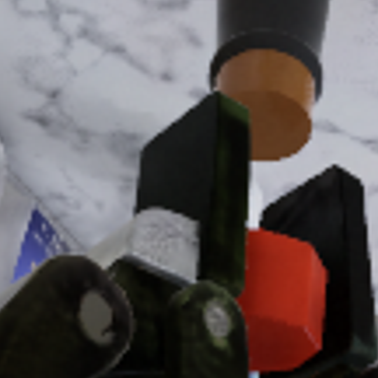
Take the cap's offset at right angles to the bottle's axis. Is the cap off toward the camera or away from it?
toward

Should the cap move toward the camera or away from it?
away

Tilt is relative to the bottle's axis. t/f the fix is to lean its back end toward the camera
true

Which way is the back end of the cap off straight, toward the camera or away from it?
Away from the camera, by 8°.
